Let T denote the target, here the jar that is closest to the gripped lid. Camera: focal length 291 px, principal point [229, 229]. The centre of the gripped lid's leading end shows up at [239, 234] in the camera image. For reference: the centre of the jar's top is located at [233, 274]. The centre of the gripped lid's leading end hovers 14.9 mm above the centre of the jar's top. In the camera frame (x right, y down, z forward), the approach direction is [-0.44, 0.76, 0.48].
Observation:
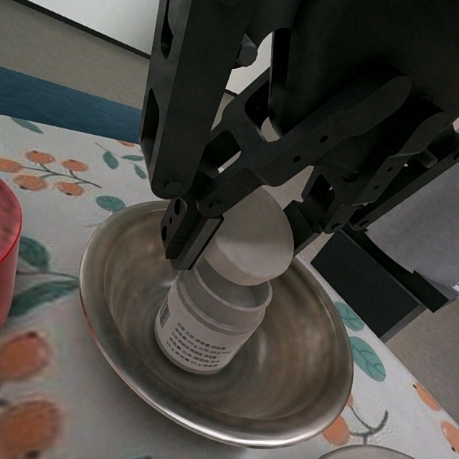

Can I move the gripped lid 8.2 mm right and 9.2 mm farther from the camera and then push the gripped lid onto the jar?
Not yet. That move goes the wrong way. Tilt the gripped lid's top 18° left and 18° farther from the camera, pivoting on its lower end. Shift the gripped lid 8.2 mm right and 9.2 mm closer to the camera. Then slide it straight on.
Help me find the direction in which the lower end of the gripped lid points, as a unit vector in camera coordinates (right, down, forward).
[-0.57, 0.41, 0.71]
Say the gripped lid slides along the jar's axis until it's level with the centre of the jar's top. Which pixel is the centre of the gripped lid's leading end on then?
[225, 256]
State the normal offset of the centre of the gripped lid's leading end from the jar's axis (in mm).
12.3
